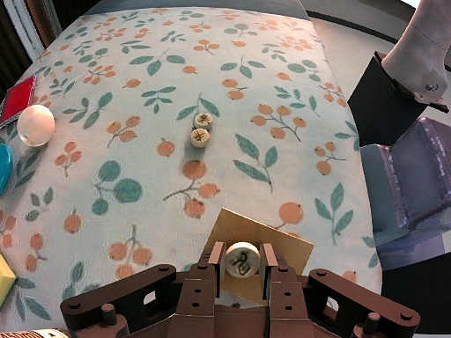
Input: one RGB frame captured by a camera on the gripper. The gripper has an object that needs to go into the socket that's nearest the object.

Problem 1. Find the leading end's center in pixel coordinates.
[242, 257]
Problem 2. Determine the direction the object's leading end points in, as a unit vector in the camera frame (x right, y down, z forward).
[0.09, 0.00, 1.00]
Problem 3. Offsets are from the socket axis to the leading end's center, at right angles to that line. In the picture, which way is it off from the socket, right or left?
left
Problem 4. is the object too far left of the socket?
yes
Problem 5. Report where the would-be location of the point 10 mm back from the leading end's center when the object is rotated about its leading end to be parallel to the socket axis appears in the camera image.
[242, 259]
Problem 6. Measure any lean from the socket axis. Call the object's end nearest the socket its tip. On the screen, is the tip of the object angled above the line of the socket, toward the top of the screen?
Yes
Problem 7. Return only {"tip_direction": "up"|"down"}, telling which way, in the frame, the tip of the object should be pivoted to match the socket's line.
{"tip_direction": "down"}
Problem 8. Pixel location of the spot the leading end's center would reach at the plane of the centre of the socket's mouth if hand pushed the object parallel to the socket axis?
[242, 254]
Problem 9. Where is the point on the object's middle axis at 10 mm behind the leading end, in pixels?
[242, 263]
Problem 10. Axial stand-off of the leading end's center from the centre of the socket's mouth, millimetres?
Unclear from nearly end-on: about 9 to 27 mm. A look from the side would help.
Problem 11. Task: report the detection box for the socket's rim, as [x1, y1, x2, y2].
[240, 242, 275, 276]
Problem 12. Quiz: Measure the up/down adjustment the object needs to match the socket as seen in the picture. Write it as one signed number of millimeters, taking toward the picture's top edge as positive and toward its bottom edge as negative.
-4 mm
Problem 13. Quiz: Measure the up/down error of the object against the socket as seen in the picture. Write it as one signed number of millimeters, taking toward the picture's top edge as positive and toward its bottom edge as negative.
+4 mm
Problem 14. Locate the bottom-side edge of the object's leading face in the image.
[242, 272]
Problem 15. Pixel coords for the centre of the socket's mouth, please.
[257, 259]
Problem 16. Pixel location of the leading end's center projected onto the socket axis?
[258, 263]
